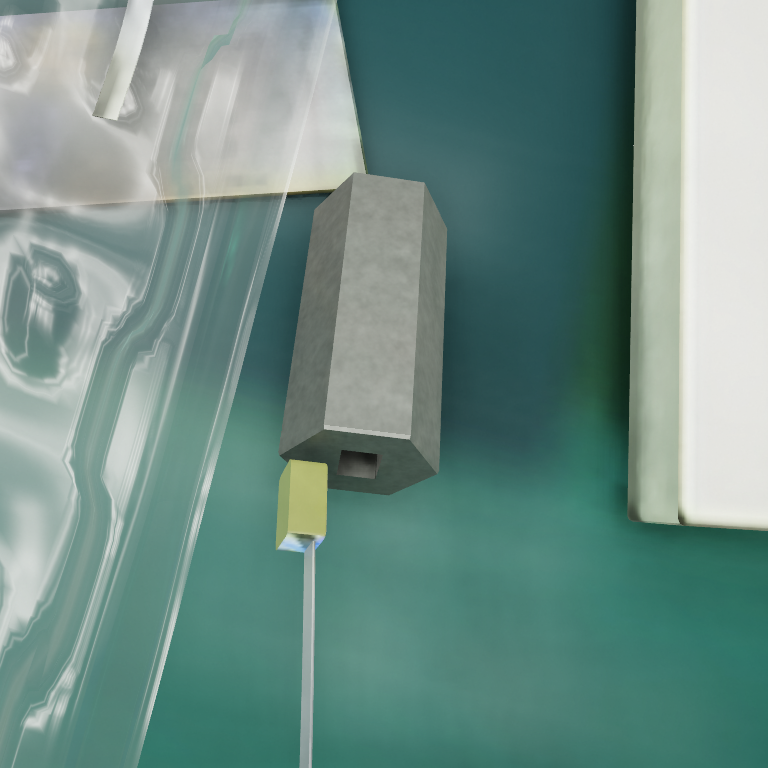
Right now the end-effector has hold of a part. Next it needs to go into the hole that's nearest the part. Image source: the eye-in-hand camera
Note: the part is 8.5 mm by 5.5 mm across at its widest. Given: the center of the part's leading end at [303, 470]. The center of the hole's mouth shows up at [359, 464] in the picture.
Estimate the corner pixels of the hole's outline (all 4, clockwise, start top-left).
[341, 449], [383, 454], [375, 479], [336, 474]
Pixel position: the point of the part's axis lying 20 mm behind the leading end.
[298, 604]
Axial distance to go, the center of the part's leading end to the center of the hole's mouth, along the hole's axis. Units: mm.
3.3 mm
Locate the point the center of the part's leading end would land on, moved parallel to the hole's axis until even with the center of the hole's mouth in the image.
[305, 450]
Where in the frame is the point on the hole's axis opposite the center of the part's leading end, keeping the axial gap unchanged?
[357, 484]
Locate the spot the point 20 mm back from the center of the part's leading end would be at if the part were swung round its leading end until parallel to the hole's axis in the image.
[285, 603]
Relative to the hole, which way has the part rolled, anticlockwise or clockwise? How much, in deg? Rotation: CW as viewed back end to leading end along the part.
clockwise, 10.6°
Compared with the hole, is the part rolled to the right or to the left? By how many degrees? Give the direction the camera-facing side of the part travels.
right, 10.6°
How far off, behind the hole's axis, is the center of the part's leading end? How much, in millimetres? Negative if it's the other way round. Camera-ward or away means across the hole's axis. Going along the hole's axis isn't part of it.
-3.3
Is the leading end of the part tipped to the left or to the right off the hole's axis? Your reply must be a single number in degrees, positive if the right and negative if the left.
-4.7
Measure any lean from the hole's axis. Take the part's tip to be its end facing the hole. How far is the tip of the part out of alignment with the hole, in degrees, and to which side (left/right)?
4.7 degrees, left
